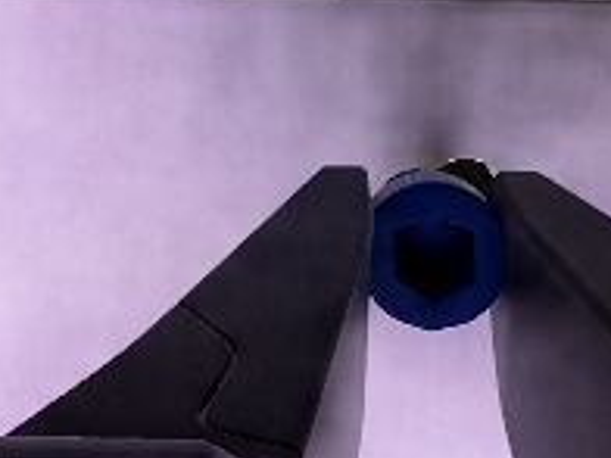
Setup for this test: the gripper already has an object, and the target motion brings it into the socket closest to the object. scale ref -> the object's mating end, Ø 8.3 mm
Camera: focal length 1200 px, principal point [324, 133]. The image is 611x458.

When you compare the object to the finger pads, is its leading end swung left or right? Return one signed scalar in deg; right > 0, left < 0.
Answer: 1

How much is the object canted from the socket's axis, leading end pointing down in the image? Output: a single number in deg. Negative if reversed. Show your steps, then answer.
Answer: Leading end at [414, 207]
20 mm back along its center line: [426, 239]
If it were straight, that would be at [419, 226]
The difference has a component of 12.7 px down in the image
At about 10.96 px/mm, that's 12.7 / 10.96 = 1.2 mm
Its back end leans asin(1.2 / 20) = 3° that way, so its leading end points up in the image
=> -3

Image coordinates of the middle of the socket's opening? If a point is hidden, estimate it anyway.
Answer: [465, 198]

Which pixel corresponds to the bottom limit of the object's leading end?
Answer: [414, 245]

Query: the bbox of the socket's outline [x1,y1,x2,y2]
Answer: [424, 158, 505, 238]

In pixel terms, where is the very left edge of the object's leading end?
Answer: [375, 207]

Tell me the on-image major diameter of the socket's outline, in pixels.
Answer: 81 px

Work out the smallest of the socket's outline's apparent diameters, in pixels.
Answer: 79 px

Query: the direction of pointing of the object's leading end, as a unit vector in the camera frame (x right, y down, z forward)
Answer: [0.02, -0.09, 1.00]

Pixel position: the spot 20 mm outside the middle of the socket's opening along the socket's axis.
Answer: [478, 216]

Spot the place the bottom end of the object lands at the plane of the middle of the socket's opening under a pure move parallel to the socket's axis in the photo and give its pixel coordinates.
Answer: [413, 202]
